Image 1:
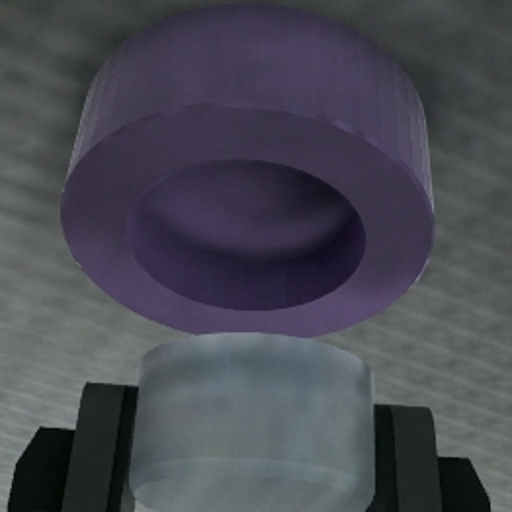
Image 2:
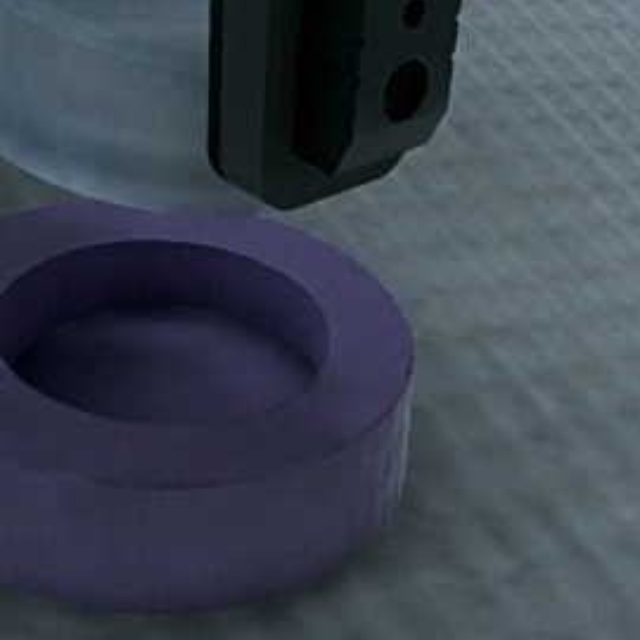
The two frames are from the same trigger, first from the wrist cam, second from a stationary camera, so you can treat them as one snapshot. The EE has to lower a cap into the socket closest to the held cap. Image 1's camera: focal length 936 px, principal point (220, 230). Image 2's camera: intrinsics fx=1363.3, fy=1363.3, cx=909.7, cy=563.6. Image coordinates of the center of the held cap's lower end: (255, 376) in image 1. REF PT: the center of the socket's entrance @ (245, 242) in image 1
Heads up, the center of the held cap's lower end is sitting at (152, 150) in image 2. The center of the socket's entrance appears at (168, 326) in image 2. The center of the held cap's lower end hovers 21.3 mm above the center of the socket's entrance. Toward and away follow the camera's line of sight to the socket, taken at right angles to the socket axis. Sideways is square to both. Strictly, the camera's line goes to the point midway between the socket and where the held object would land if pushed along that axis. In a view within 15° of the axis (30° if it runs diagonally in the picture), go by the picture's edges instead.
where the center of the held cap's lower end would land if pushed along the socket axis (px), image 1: (262, 252)
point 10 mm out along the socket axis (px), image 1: (240, 298)
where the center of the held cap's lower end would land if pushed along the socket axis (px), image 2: (163, 309)

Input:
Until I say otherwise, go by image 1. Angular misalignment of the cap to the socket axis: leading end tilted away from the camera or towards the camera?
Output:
towards

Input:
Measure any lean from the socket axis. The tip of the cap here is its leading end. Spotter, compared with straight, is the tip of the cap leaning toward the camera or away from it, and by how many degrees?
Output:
Toward the camera, 11.4°
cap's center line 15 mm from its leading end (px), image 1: (250, 490)

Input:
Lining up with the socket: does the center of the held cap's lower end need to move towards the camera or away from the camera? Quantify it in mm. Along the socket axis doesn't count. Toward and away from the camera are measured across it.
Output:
towards, 2.0 mm

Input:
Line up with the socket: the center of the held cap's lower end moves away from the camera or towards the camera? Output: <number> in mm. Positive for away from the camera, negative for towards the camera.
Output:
-2.0
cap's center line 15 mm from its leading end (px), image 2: (164, 12)
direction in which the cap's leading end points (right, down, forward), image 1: [0.06, -0.88, 0.47]
